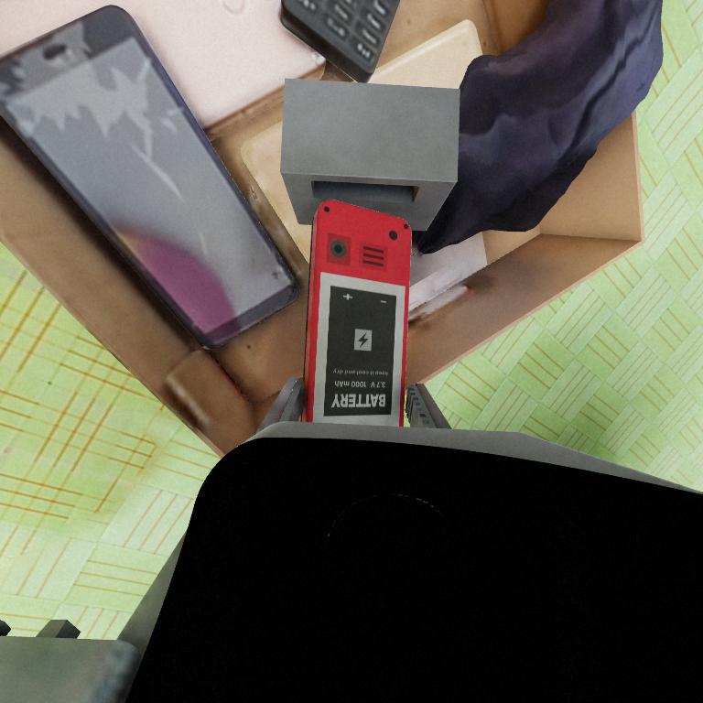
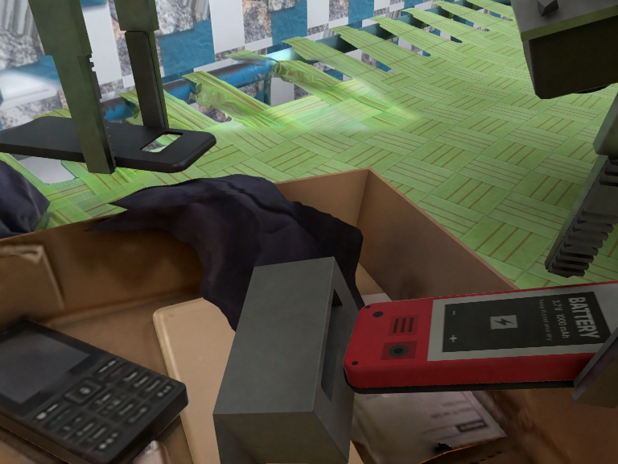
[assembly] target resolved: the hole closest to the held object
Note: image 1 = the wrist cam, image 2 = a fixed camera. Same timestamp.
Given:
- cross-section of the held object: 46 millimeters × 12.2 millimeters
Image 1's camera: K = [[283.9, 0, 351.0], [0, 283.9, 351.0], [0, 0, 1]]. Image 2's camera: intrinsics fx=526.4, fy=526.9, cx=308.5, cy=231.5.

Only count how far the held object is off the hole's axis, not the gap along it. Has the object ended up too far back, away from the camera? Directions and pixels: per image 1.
Yes
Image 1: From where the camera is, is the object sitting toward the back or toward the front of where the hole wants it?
back
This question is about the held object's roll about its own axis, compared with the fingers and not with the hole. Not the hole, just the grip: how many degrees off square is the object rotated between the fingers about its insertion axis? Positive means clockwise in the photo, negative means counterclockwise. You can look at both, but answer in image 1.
21°
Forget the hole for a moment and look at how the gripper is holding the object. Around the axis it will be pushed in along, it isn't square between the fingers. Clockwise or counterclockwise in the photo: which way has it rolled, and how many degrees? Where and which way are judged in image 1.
clockwise, 21 degrees
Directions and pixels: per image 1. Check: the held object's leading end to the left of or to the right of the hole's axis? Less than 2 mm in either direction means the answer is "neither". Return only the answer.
neither
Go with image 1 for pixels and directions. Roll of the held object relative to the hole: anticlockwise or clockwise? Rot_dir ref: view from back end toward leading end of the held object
clockwise
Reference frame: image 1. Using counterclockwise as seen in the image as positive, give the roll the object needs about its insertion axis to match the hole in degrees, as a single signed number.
21
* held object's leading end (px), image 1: (363, 214)
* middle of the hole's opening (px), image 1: (364, 192)
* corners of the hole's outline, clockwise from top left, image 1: (310, 180), (420, 186), (413, 203), (313, 198)
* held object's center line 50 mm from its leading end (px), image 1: (358, 322)
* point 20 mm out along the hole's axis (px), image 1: (362, 236)
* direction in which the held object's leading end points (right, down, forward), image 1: [0.05, -1.00, 0.04]
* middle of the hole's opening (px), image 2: (332, 341)
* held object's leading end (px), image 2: (354, 345)
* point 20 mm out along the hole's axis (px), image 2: (380, 338)
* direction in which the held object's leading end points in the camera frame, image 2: [-0.93, 0.14, 0.34]
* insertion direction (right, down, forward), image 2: [-0.93, 0.14, 0.33]
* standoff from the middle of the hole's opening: 7.8 mm
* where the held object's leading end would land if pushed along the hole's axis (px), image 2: (335, 347)
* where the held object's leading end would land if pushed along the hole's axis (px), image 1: (364, 197)
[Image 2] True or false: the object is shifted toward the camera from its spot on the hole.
False
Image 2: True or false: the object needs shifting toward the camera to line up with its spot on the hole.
True
